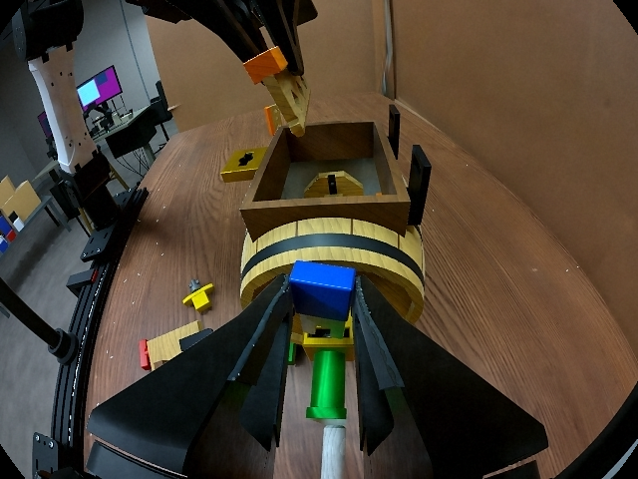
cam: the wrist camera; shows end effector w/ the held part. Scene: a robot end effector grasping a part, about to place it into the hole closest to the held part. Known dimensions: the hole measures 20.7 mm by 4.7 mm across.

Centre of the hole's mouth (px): [328, 332]
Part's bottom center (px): [323, 334]
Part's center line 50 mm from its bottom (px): [322, 275]
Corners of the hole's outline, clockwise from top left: [309, 327], [349, 327], [349, 337], [308, 337]
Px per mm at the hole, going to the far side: 1.7
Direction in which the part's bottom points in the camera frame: [0.02, 0.70, 0.71]
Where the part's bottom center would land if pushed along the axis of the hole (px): [324, 338]
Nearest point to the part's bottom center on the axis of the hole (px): [327, 328]

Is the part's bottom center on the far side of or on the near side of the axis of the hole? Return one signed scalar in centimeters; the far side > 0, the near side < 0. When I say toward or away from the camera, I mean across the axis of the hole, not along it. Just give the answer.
-0.3

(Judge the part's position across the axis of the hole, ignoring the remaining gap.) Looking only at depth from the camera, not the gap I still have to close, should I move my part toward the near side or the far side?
Toward the far side.

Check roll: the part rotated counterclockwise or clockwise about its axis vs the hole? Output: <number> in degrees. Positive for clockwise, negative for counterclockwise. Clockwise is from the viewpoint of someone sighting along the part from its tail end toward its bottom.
9

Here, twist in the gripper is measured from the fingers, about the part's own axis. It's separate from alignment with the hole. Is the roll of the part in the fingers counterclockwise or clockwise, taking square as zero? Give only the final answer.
Clockwise

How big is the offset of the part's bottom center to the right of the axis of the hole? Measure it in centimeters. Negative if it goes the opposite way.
-0.3

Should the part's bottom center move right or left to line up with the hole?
Right
